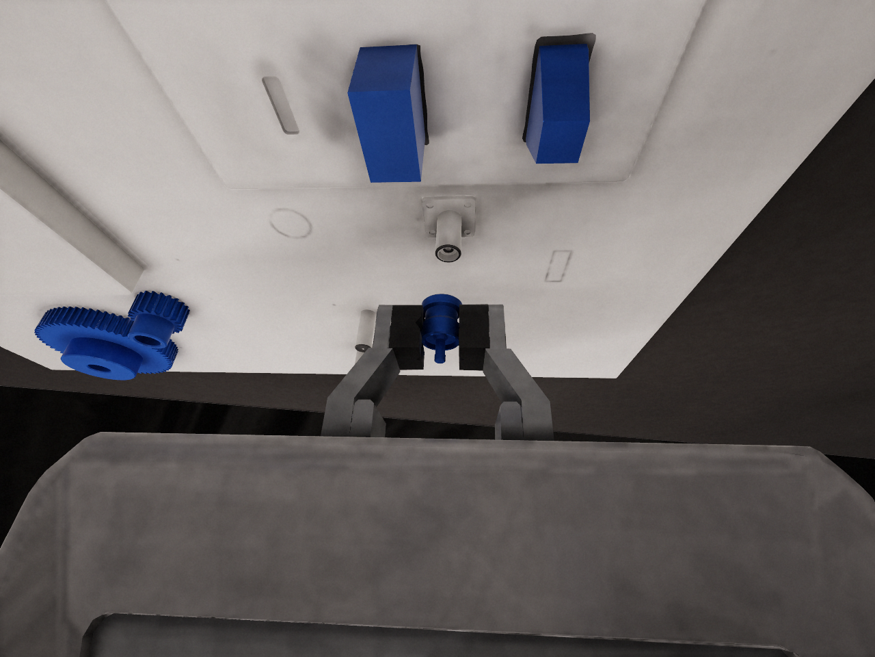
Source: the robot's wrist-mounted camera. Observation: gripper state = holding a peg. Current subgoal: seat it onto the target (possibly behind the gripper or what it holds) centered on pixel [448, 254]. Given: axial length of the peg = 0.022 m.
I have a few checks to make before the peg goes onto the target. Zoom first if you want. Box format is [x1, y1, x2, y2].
[350, 220, 540, 410]
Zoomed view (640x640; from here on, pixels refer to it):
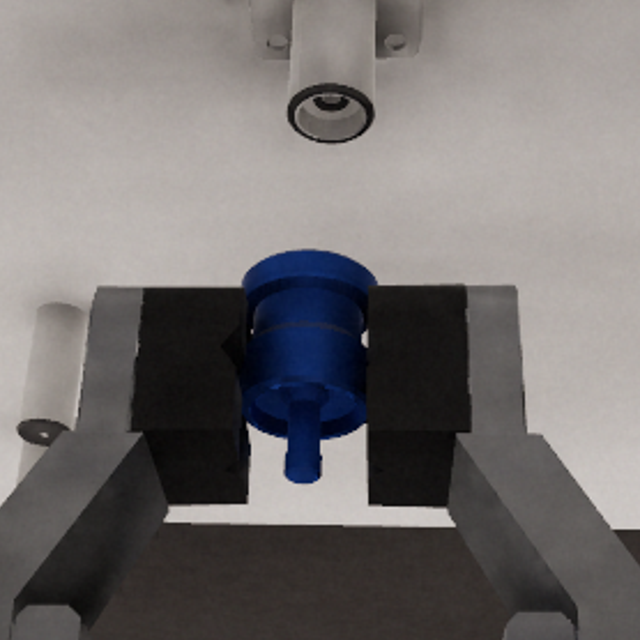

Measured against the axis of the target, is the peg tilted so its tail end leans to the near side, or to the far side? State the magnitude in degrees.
0°

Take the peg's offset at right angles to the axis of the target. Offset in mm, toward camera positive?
-20 mm

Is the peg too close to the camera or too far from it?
Too far

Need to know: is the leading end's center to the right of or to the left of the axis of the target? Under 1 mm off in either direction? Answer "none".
Left

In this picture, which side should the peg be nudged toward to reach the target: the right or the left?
It should be nudged toward the right.
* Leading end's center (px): (309, 286)
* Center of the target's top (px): (330, 117)
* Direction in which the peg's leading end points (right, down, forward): [0.03, -0.87, 0.50]
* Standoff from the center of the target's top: 7 mm
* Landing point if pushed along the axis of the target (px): (311, 235)
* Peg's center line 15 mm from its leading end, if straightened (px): (304, 412)
